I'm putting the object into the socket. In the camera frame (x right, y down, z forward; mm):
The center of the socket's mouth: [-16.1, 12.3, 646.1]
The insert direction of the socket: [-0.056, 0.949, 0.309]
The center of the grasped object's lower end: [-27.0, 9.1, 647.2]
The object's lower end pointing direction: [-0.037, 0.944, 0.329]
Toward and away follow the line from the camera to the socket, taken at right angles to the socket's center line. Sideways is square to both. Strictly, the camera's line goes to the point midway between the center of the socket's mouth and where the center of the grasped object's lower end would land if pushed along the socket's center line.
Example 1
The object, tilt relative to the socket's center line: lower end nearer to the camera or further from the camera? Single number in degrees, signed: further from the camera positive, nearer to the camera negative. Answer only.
1

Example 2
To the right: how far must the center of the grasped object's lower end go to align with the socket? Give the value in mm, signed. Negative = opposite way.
11.0

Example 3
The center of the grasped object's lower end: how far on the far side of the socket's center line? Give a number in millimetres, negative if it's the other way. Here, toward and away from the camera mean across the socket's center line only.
2.3

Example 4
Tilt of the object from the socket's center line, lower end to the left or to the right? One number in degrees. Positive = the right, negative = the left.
1
